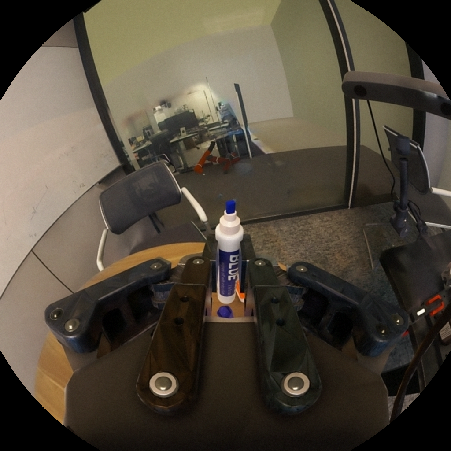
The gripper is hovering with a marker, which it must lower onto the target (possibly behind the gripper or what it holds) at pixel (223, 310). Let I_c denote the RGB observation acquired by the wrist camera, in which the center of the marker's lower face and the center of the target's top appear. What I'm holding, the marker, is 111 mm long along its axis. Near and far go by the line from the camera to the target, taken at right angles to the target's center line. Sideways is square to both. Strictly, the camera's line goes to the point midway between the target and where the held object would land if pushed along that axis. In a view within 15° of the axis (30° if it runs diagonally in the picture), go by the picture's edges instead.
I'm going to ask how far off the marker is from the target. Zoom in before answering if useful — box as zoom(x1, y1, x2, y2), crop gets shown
zoom(200, 250, 300, 350)
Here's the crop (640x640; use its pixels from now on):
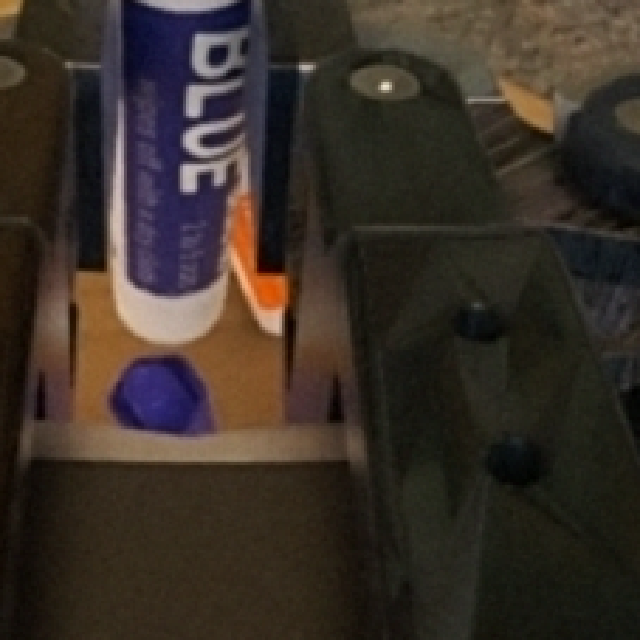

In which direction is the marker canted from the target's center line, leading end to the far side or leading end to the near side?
far side

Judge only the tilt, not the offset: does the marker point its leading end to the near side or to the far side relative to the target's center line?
far side

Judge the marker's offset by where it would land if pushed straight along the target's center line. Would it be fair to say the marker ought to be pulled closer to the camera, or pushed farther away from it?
pushed

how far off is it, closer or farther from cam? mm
closer, 10.4 mm

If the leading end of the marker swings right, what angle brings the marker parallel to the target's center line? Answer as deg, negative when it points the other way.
13

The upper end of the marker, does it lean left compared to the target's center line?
no

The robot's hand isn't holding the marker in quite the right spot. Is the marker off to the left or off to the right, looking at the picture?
It's off to the right.

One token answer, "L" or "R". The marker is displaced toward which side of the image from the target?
R

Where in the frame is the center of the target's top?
(148, 384)

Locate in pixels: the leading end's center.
(169, 297)

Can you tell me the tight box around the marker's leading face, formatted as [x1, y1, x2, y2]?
[114, 250, 223, 345]

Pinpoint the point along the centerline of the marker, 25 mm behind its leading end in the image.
(173, 219)

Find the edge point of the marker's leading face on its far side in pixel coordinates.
(145, 255)

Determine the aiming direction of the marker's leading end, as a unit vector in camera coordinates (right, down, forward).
[-0.02, 0.75, 0.66]

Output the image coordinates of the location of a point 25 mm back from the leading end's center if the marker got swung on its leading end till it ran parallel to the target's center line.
(124, 214)

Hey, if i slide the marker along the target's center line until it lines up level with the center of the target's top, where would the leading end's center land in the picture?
(224, 395)
